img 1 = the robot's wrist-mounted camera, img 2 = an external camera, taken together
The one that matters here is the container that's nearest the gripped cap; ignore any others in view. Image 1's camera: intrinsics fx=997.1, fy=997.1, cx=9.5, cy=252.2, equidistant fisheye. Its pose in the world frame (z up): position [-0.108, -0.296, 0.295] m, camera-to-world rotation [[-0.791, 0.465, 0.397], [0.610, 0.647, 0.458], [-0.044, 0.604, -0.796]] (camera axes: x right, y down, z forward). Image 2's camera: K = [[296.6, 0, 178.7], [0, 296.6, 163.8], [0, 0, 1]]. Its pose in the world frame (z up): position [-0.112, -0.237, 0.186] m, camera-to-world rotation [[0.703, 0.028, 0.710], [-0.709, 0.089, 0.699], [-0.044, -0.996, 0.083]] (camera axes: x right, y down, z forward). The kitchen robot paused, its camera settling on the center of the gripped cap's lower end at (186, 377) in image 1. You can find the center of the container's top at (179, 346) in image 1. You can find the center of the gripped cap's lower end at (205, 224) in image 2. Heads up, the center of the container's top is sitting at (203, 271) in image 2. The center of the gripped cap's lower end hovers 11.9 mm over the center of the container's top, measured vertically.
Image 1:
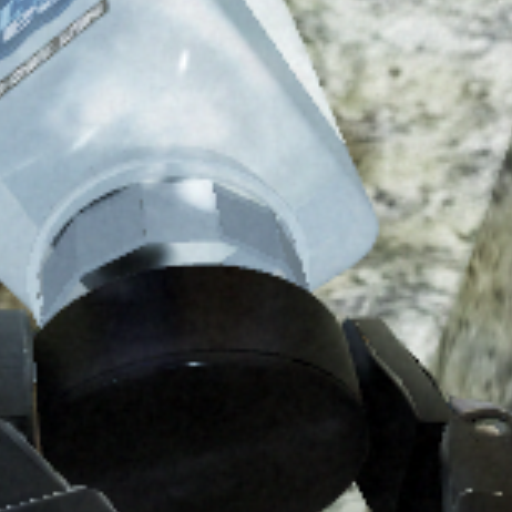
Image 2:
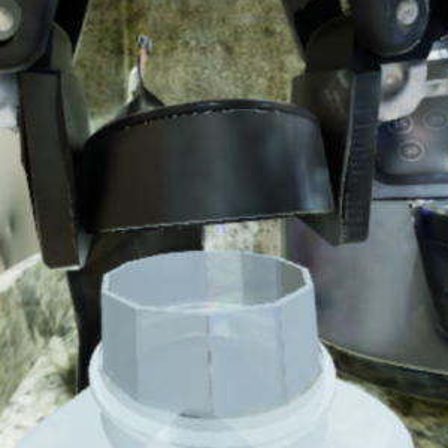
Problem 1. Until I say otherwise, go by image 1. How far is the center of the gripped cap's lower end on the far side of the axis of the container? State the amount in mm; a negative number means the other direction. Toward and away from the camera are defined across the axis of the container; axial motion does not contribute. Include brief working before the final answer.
Image 1: leading end at (186, 377), container at (179, 346)
Image 2: leading end at (205, 224), container at (203, 271)
Let g be the gap along the axis, d the offset away from image 1's camera, and s the offset to the right in image 1
s ≈ 0.5 mm
In image 1 it looks 5.3 mm out along the axis: 0.68 g + 0.73 d = 5.3
In image 2 it looks 10.5 mm out along the axis: 0.96 g + 0.24 d - 0.1 s = 10.5
Solving: g = 12.0 mm, d = -3.9 mm
So: -3.9

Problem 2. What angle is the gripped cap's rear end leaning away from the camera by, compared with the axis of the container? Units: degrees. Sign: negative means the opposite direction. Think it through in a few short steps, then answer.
If it were straight, the gripped cap would be seen about 45° from end-on
It's seen about 53° from end-on
Its rear end leans 53 - 45 = 8° further from the camera, so its leading end points nearer to the camera
So: 8

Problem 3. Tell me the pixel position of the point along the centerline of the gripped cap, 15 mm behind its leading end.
(194, 453)

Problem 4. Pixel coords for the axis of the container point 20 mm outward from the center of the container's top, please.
(189, 429)

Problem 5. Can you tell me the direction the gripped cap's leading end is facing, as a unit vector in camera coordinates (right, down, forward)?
[0.02, -0.71, 0.70]

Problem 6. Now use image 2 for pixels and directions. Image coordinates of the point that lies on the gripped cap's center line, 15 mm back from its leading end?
(199, 162)

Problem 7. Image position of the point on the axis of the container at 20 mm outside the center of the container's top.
(199, 190)

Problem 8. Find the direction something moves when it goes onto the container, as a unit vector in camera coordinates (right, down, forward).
[0.04, 1.00, -0.08]

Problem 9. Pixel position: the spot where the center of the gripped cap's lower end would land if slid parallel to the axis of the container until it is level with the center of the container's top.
(208, 276)

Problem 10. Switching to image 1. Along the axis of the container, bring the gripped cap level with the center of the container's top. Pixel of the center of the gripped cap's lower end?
(180, 329)

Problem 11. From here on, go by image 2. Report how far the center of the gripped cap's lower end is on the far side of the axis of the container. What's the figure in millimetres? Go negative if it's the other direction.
-3.7
